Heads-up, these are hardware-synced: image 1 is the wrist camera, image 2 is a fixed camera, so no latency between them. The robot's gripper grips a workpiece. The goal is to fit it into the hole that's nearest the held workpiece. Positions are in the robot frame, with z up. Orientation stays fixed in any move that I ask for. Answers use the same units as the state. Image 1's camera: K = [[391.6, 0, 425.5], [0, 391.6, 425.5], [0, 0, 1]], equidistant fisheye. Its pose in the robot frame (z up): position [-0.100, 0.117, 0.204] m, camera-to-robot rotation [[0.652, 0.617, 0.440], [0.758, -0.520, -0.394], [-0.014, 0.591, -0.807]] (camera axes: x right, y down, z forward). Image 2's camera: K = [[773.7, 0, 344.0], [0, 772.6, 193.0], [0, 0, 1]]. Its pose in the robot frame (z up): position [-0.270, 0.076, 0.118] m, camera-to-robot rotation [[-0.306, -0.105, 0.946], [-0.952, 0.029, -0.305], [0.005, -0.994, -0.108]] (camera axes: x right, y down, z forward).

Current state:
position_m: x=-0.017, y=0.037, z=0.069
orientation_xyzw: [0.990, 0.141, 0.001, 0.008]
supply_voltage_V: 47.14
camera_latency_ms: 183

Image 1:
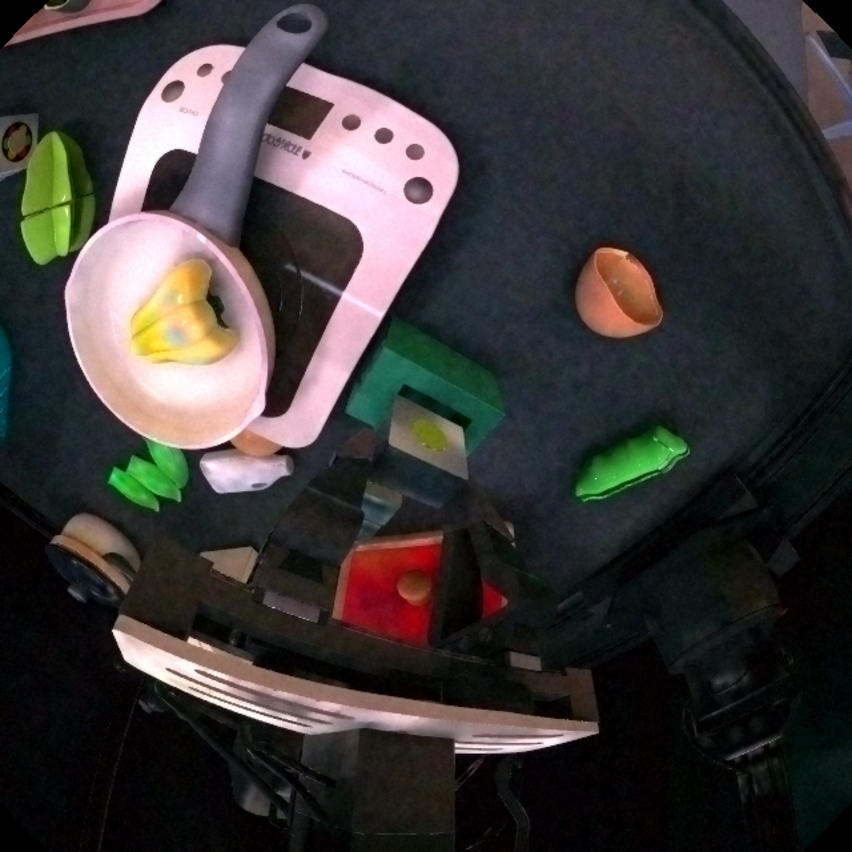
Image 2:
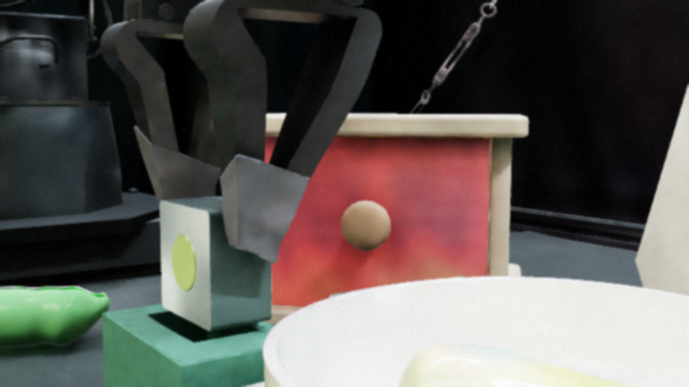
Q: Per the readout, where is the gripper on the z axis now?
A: 0.069
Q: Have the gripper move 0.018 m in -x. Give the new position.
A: x=-0.035, y=0.037, z=0.069
